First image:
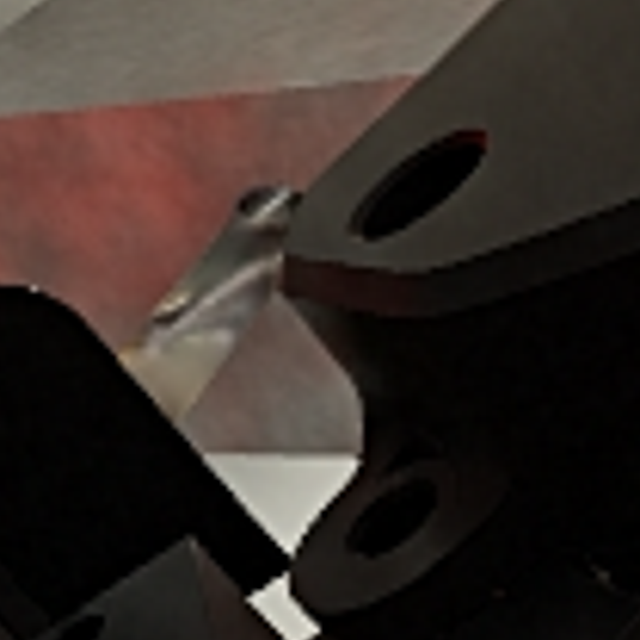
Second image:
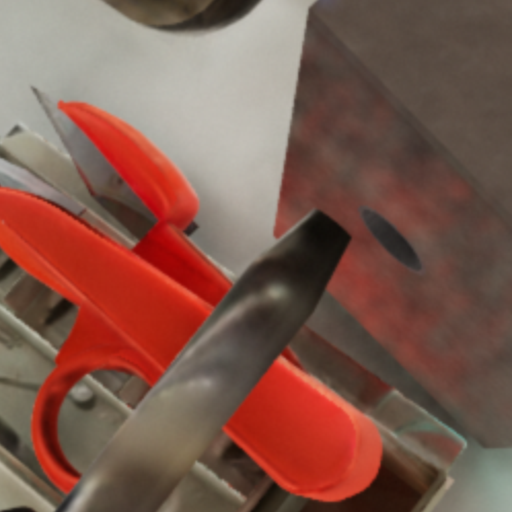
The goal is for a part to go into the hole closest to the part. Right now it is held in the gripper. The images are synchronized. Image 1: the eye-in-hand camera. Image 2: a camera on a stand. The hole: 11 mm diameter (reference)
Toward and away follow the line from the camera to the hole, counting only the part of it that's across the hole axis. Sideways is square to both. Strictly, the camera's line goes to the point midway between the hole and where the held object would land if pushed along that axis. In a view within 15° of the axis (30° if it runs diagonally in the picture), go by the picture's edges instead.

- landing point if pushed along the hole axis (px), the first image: [309, 181]
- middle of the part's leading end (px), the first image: [291, 204]
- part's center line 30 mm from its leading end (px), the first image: [171, 359]
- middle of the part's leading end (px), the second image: [332, 223]
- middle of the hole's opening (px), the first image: [273, 226]

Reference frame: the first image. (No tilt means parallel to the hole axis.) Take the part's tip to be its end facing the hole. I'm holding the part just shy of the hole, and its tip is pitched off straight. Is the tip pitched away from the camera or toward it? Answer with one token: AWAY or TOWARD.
TOWARD

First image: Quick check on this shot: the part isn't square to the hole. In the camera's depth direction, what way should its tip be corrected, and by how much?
Away from the camera, 9°
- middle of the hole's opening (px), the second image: [391, 240]
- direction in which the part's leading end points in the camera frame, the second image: [0.61, -0.79, 0.05]

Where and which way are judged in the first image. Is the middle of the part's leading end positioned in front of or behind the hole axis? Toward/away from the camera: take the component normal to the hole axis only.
in front

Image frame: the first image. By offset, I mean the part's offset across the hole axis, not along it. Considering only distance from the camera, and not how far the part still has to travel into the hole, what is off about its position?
It is too close to the camera
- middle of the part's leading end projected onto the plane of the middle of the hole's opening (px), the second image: [365, 192]
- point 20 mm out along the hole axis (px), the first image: [204, 307]
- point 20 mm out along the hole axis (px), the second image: [285, 344]
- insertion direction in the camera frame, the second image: [0.70, -0.70, 0.15]
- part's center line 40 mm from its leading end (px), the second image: [134, 475]
